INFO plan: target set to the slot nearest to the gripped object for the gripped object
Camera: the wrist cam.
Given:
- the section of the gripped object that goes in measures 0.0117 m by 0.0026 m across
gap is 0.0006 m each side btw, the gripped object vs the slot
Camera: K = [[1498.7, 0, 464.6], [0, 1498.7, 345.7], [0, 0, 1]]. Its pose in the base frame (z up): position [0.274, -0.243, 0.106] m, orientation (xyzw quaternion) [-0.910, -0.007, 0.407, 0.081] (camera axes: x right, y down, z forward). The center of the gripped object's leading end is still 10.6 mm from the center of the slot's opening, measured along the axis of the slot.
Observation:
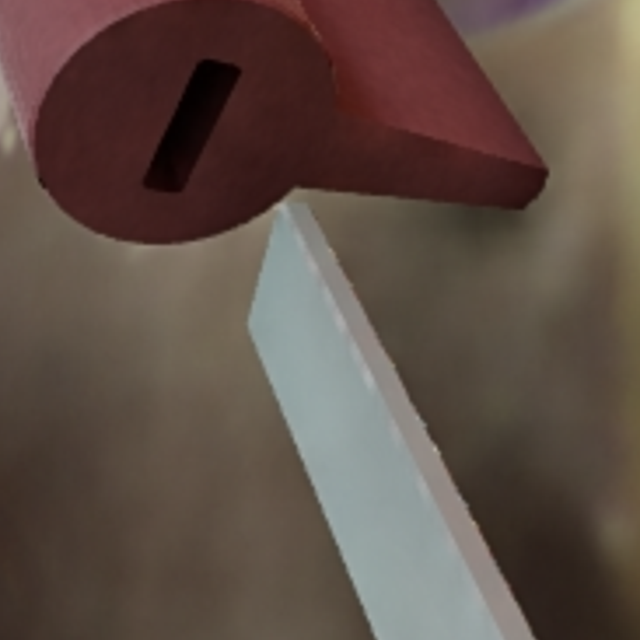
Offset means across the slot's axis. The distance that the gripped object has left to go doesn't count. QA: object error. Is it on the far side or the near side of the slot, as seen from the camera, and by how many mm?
Far side, 6.9 mm

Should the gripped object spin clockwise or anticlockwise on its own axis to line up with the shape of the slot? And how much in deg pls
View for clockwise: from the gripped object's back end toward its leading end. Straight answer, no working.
9° clockwise

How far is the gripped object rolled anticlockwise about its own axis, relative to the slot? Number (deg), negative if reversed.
9

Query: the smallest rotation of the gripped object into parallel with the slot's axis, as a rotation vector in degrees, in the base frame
[6, 6, -7]

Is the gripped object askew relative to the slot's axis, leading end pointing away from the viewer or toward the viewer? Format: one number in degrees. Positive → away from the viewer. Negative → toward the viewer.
11

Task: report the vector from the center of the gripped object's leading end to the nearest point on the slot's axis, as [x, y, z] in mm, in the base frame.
[2.5, 2.2, 6.2]

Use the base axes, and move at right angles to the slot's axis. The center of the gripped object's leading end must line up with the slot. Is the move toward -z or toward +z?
+z

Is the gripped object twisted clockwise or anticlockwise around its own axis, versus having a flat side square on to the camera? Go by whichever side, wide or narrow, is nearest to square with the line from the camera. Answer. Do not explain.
Clockwise

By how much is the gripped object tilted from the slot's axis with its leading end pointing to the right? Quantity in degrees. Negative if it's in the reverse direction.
0

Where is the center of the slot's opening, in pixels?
x=190, y=128

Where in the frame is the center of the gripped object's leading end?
x=277, y=265

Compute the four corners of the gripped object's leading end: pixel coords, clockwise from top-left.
x=278, y=198, x=310, y=201, x=275, y=327, x=244, y=326

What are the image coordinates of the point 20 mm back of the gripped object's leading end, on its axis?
x=349, y=422

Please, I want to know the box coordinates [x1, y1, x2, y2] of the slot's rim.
[138, 56, 244, 194]

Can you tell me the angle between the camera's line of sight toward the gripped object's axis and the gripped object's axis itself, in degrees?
36

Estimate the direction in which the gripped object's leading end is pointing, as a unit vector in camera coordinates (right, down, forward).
[-0.34, -0.57, 0.75]

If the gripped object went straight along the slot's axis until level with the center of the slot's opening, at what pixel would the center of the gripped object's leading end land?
x=236, y=178

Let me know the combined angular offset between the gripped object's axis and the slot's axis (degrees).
11
